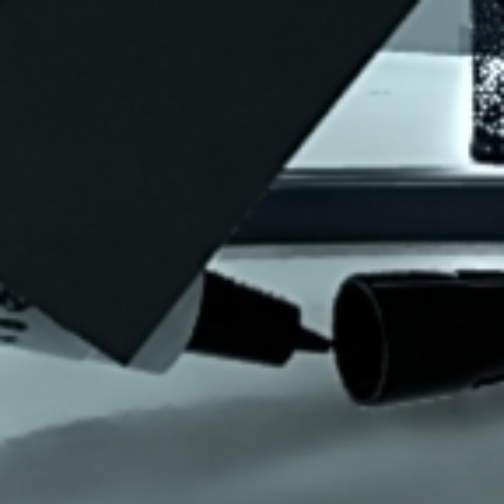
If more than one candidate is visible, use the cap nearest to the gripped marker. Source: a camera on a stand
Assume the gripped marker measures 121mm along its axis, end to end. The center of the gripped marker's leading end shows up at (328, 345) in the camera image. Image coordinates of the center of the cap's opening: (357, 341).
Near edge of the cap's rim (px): (382, 339)
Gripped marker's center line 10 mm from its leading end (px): (252, 325)
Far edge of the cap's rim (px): (335, 344)
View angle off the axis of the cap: 66 degrees
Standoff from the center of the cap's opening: 3.9 mm
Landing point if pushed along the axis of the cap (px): (358, 342)

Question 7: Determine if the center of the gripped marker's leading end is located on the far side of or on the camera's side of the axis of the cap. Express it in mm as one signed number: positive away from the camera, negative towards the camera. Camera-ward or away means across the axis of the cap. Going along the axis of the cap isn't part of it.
-0.3

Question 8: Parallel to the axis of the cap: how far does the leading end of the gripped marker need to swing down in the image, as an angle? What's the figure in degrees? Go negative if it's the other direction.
-18

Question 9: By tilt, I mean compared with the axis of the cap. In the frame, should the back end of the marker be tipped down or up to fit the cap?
down
